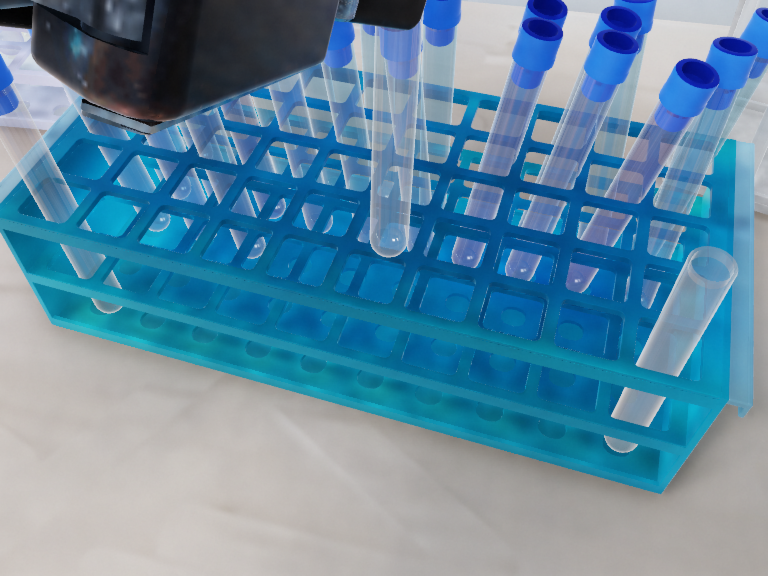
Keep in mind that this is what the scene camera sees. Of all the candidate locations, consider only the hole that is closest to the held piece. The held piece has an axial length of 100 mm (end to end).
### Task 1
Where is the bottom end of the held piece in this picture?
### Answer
[388, 253]
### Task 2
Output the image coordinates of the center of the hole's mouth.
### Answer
[370, 275]
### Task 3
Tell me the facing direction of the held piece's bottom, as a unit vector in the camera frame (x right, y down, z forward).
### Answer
[-0.03, 0.76, 0.64]
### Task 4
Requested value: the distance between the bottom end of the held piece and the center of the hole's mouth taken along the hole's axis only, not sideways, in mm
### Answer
6
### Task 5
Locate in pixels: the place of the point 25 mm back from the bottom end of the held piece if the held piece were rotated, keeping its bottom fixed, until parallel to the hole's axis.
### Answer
[387, 194]
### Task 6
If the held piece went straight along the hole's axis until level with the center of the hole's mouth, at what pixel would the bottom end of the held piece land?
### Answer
[388, 265]
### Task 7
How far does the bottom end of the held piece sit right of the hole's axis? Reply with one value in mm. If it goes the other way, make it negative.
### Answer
6
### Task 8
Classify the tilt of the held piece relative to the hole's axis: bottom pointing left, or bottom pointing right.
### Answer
left
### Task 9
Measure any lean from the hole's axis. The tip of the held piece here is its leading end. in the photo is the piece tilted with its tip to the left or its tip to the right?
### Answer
left
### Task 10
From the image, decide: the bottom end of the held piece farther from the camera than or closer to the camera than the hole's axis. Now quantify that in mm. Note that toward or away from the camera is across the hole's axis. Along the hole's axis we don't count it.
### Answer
4 mm farther
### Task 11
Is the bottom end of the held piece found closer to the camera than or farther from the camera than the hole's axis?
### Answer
farther
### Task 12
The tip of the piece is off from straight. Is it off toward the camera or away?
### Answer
toward
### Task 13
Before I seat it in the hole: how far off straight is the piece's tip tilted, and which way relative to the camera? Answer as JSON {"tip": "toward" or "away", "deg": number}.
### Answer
{"tip": "toward", "deg": 11}
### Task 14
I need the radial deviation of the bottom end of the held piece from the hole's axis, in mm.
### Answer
7
